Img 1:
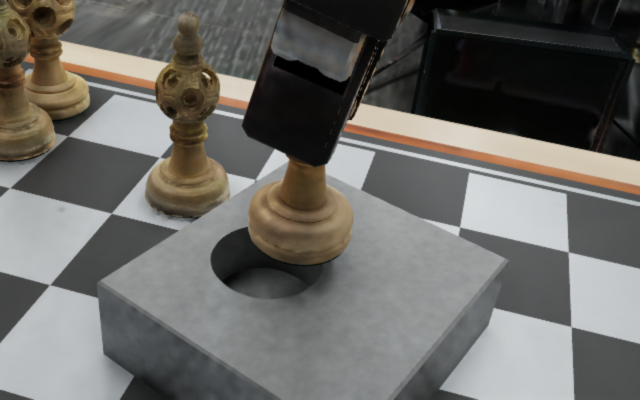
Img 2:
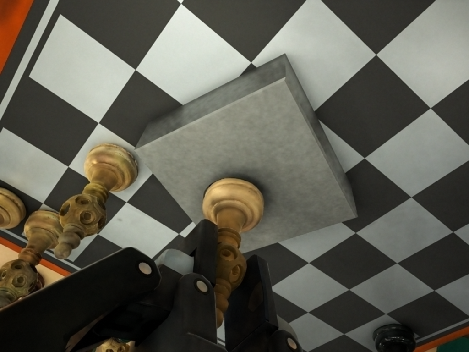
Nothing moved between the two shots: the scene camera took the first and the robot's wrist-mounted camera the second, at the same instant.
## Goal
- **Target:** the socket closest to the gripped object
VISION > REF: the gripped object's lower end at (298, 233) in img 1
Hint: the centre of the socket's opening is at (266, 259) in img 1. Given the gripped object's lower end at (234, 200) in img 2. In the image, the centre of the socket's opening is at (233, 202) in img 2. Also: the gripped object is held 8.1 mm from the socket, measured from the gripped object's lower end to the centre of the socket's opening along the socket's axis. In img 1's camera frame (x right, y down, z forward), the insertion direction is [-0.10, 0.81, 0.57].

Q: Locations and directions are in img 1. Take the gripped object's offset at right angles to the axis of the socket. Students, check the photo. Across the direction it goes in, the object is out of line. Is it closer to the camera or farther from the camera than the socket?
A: Farther

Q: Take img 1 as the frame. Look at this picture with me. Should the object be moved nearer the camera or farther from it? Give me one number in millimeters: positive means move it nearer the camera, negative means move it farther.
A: +2.4 mm

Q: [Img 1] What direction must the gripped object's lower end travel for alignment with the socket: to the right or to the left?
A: Left
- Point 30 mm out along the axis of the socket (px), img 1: (273, 168)
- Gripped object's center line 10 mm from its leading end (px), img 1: (302, 203)
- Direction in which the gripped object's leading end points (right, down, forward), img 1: [-0.11, 0.82, 0.56]
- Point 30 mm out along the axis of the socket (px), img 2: (226, 246)
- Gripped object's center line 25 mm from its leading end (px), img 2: (228, 237)
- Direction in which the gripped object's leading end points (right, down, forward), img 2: [0.10, -0.59, 0.80]
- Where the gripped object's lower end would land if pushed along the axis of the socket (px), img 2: (235, 189)
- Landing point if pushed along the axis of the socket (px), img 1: (296, 256)
